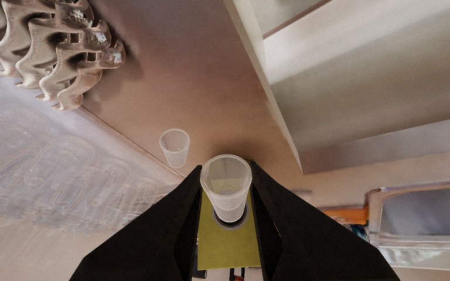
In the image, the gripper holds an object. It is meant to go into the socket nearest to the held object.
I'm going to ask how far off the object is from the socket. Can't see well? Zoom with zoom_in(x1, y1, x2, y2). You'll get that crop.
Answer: zoom_in(170, 150, 290, 270)
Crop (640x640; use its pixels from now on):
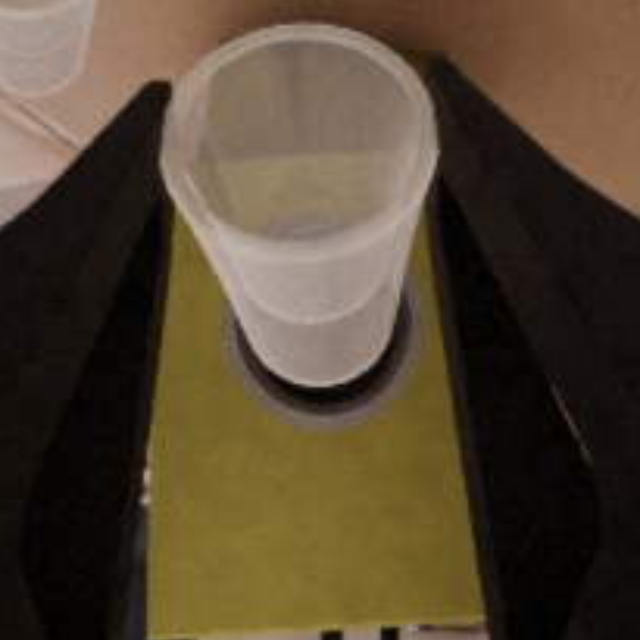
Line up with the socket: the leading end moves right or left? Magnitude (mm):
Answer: right, 0.5 mm
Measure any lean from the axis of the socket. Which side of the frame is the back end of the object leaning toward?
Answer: Left
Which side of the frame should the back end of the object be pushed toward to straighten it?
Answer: Right
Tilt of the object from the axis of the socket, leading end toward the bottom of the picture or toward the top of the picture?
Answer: down
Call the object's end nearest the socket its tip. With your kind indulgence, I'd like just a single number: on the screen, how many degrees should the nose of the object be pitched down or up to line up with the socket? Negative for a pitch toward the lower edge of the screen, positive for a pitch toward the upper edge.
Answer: +21°
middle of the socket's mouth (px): [322, 315]
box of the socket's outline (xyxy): [235, 224, 410, 414]
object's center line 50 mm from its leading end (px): [298, 129]
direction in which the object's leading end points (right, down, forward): [0.07, 0.72, 0.69]
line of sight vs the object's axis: 24 degrees
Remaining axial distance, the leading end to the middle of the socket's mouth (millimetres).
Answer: Can't tell exactly from nearly end-on: roughly 3 to 20 mm. A look from the side would help.
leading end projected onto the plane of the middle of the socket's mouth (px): [319, 311]
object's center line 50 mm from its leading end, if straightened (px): [313, 288]
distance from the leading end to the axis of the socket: 0.8 mm
